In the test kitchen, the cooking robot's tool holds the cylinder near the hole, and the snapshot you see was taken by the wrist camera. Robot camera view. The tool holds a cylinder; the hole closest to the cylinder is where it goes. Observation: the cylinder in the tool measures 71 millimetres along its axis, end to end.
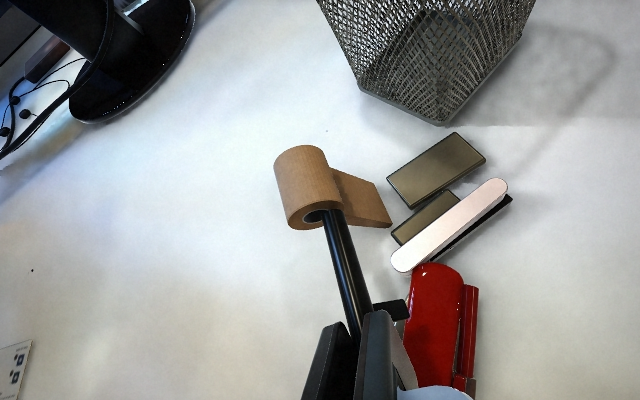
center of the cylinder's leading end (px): (332, 214)
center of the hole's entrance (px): (316, 216)
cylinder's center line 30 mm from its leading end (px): (354, 292)
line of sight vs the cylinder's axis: 60°
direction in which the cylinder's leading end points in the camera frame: [-0.21, -0.81, 0.55]
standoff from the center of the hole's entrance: 3 mm
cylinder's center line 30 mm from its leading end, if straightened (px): (360, 292)
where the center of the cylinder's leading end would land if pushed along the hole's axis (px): (330, 207)
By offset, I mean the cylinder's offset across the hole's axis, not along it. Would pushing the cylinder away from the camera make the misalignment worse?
No
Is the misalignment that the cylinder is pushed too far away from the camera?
No
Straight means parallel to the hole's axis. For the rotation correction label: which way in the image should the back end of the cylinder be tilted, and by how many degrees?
Right, 4°
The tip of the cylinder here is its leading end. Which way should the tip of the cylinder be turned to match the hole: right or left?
Left
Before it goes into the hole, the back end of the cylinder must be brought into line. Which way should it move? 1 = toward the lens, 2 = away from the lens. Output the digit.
2
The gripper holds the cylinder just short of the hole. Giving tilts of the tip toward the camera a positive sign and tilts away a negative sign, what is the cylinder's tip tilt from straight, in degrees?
-5°
